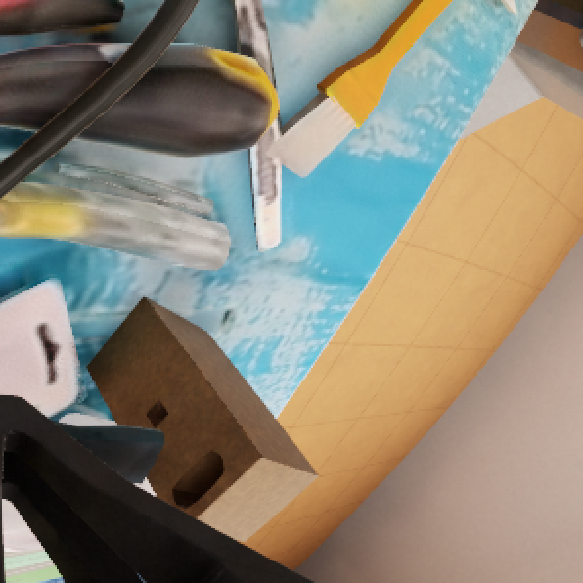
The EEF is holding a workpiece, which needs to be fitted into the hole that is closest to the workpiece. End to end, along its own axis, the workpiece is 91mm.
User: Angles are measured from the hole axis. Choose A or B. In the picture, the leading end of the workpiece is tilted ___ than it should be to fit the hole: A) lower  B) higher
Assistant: B
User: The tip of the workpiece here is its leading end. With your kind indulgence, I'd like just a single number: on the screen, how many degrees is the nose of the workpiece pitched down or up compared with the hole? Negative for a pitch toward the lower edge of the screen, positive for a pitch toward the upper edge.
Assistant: +4°
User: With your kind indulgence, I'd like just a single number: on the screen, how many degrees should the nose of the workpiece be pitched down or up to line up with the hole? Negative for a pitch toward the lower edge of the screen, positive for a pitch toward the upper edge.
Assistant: -4°
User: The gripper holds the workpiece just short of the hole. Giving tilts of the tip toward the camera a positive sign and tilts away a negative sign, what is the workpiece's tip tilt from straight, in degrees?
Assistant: +19°
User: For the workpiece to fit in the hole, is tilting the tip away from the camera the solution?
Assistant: Yes
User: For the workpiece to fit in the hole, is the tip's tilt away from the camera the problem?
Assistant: No
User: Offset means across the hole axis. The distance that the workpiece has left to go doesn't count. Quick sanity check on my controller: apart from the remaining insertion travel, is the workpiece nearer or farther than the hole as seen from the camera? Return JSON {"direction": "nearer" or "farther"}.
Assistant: {"direction": "nearer"}
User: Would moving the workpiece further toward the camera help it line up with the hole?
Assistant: No
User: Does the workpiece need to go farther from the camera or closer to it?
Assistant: Farther from the camera, by 2.4 mm.
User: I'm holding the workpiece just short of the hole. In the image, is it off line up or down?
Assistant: up
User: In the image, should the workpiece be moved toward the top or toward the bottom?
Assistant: Bottom
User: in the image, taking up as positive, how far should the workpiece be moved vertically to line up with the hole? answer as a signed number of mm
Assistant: -3.2 mm
